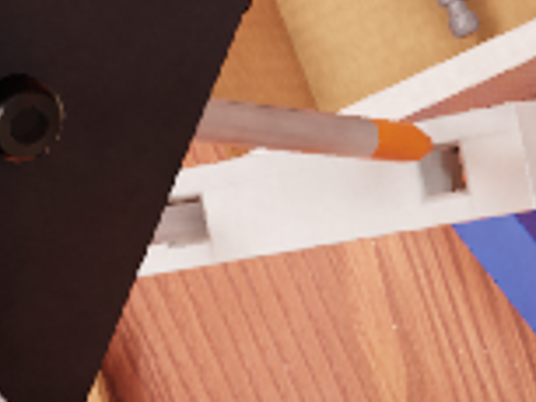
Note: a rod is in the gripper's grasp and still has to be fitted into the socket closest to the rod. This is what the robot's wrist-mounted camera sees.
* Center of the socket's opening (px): (440, 172)
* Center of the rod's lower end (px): (425, 145)
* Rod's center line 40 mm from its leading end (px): (230, 123)
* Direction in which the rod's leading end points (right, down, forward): [0.71, 0.14, 0.69]
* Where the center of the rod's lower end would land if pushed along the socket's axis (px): (440, 144)
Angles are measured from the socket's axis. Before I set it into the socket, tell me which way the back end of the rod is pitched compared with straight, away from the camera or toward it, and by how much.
Away from the camera by 8°
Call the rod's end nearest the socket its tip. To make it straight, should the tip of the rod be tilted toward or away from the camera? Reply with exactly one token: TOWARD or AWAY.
AWAY
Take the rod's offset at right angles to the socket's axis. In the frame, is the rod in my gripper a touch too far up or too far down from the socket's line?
up
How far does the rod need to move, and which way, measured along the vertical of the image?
4 mm toward the bottom
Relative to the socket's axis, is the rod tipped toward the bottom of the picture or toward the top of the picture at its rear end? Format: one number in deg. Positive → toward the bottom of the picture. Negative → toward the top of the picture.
-6
